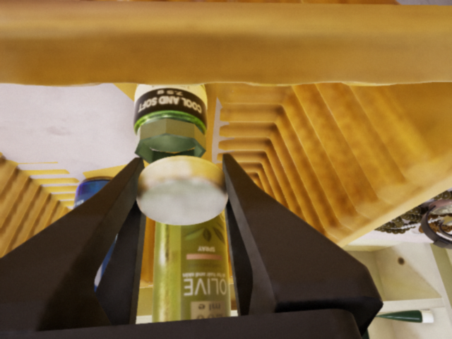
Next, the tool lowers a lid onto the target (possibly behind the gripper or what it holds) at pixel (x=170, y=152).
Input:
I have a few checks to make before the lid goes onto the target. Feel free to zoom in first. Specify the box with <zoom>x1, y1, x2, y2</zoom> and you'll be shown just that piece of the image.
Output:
<zoom>110, 100, 270, 260</zoom>
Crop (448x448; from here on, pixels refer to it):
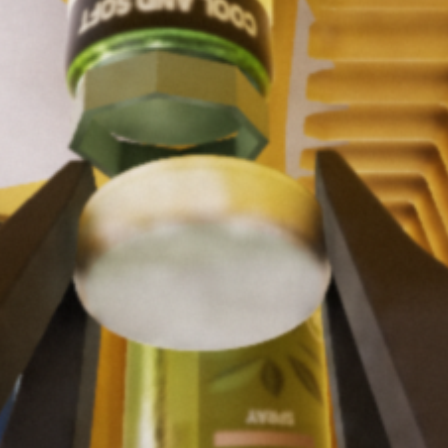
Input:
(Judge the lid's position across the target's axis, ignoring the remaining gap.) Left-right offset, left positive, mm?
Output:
-4.8 mm
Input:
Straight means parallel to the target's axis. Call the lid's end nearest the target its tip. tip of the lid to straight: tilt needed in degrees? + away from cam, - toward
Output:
-14°
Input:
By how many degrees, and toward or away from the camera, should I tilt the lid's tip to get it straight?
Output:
14 degrees, toward the camera.
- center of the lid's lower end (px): [204, 234]
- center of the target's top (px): [169, 146]
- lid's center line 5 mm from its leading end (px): [204, 265]
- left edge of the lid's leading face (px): [77, 233]
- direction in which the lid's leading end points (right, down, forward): [-0.08, -0.78, 0.62]
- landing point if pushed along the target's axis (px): [204, 148]
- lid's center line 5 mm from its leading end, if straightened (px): [204, 269]
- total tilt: 14°
